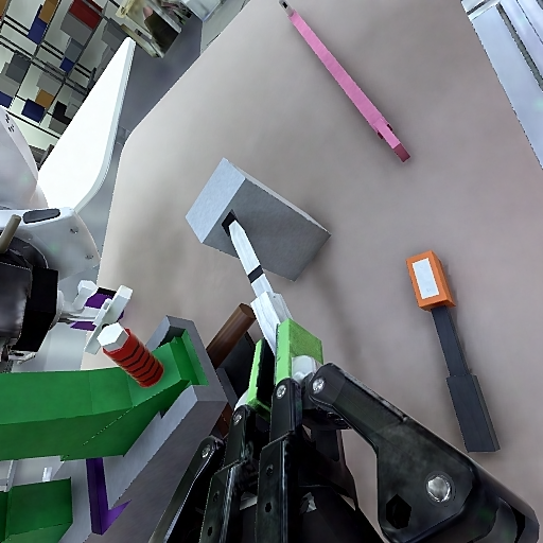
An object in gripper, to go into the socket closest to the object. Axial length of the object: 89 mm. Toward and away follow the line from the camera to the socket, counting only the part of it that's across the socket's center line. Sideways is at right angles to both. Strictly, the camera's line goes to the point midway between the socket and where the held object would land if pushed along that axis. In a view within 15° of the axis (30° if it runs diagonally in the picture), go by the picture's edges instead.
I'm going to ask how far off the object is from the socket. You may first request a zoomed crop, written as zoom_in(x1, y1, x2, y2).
zoom_in(180, 170, 300, 290)
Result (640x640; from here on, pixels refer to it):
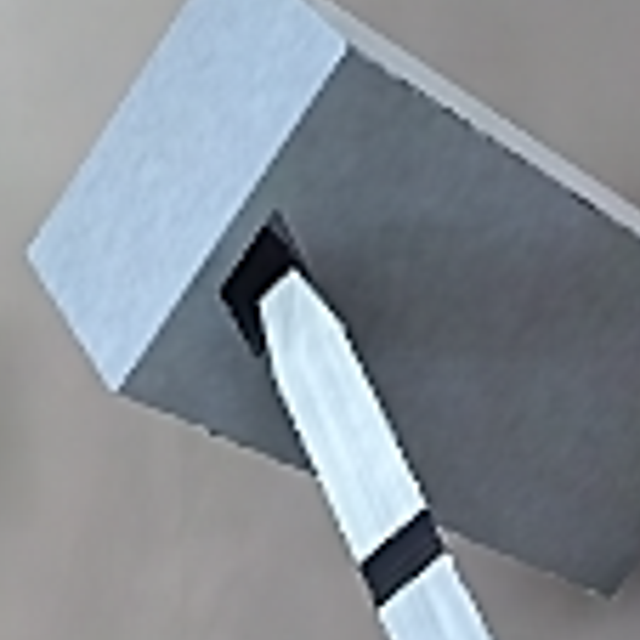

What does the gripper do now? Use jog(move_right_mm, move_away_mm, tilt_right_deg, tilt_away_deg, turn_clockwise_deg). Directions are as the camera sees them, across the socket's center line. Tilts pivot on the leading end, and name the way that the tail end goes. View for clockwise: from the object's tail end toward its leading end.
jog(-0.5, 0.1, 11, -14, 0)

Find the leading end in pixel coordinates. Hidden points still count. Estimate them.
(281,296)

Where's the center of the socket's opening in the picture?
(266,285)

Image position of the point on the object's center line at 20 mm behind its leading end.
(340,426)

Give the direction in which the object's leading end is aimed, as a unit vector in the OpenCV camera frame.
[-0.39, -0.79, 0.47]

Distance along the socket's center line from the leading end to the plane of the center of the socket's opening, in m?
0.003 m

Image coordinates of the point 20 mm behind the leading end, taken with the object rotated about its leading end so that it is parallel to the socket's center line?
(351,383)

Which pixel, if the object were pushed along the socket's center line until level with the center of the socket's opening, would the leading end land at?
(269,282)
